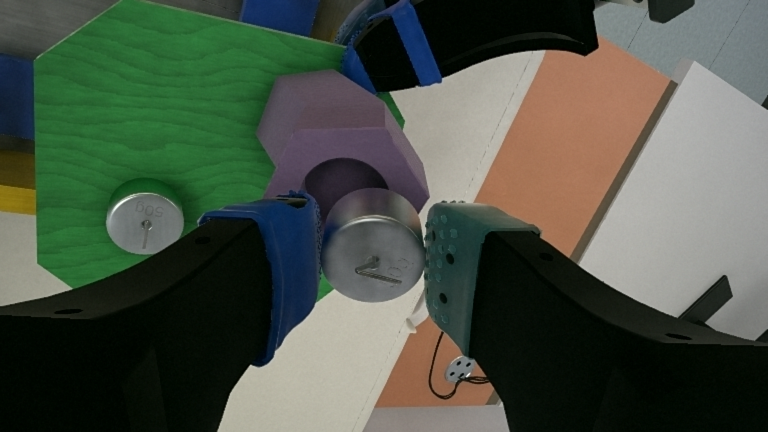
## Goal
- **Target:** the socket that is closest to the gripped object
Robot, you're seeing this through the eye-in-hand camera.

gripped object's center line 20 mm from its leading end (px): (373, 275)
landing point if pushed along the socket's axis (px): (373, 207)
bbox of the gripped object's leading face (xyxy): [325, 186, 421, 269]
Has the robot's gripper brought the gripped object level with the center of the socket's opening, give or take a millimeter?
no
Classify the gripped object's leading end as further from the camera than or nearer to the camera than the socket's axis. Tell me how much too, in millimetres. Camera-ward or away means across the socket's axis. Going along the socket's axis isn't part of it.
further, 1.3 mm
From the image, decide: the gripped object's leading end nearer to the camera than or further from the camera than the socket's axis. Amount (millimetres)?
further, 1.3 mm
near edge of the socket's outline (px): (347, 157)
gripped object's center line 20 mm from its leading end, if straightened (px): (372, 274)
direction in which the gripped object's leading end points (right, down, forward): [-0.02, -0.49, 0.87]
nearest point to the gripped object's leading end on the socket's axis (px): (341, 222)
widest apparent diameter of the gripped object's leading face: 96 px
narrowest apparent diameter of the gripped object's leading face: 82 px
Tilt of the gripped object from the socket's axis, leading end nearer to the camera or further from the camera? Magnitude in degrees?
nearer, 1°
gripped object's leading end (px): (373, 229)
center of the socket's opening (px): (344, 200)
